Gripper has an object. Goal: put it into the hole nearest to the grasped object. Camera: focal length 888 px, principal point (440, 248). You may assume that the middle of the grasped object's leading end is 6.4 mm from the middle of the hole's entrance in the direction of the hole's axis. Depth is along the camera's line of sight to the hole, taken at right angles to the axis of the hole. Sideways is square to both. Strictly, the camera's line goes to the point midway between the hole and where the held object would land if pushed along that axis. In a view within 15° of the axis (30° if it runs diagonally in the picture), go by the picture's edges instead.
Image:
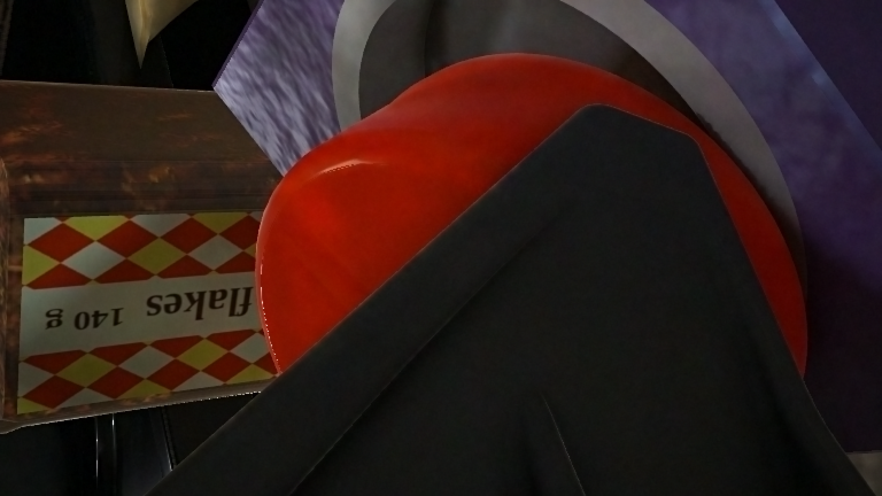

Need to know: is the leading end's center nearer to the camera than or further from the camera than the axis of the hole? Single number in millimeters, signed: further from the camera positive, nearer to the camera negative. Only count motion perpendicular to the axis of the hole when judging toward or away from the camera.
-0.3

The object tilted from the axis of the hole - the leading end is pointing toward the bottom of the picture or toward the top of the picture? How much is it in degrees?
1° down

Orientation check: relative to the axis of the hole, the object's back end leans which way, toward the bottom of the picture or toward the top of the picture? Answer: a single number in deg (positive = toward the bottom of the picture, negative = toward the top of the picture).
-1

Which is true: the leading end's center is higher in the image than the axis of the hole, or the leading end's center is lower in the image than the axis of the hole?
lower

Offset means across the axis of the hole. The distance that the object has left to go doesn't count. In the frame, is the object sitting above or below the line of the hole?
Below

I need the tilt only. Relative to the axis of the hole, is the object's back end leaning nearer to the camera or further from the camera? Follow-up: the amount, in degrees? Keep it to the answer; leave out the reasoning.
13° nearer

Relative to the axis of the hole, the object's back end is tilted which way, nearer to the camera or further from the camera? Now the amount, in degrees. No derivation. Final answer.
13° nearer

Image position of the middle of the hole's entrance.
(531, 205)

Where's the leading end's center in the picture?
(554, 290)

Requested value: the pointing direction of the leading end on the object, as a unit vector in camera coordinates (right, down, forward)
[0.57, -0.46, 0.68]

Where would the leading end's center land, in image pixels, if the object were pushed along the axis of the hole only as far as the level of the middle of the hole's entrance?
(585, 259)
